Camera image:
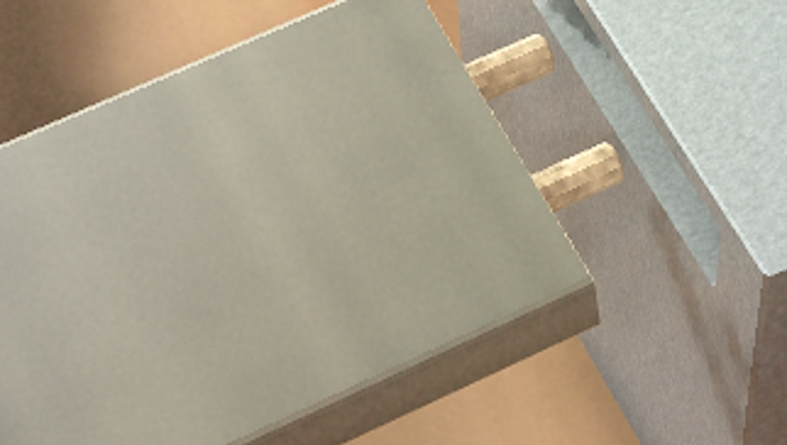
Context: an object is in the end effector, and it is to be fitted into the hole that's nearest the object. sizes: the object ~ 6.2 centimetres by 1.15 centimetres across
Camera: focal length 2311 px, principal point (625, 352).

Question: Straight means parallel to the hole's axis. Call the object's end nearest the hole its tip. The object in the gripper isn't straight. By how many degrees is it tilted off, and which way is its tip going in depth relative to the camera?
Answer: 4°, tip toward the camera
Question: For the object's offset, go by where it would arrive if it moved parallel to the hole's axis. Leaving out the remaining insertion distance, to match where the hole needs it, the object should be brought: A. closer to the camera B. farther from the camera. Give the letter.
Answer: B
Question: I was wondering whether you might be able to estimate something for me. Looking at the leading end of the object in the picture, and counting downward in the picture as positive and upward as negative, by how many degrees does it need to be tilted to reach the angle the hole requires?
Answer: +4°
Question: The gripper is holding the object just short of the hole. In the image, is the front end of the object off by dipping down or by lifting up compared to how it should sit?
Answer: up
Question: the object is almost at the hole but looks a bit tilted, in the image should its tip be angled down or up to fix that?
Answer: its tip should be angled down.
